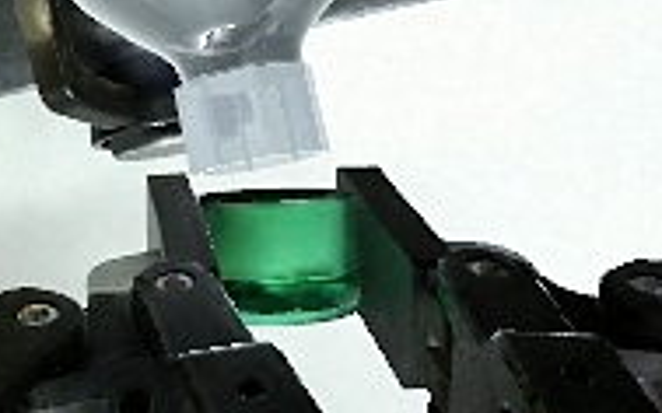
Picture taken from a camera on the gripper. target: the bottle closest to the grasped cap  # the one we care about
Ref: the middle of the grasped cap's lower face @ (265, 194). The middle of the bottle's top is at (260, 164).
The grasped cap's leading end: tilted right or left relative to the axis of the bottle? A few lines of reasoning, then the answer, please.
Leading end at (265, 194)
10 mm back along its center line: (269, 251)
If it were straight, that would be at (277, 251)
The difference has a component of 7.9 px left
At about 5.84 px/mm, that's 7.9 / 5.84 = 1.4 mm
Its back end leans asin(1.4 / 10) = 8° that way, so its leading end points right
So: right
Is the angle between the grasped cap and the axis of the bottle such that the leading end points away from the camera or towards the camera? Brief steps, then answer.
If it were straight, the grasped cap would be seen about 87° from end-on
It's seen about 95° from end-on
Its back end leans 95 - 87 = 8° away from the camera, so its leading end points towards the camera
So: towards
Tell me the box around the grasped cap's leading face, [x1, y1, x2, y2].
[178, 187, 355, 202]
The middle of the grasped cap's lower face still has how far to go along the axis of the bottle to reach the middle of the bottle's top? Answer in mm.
5.5 mm
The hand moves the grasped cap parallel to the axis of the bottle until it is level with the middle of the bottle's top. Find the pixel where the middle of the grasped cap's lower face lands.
(259, 163)
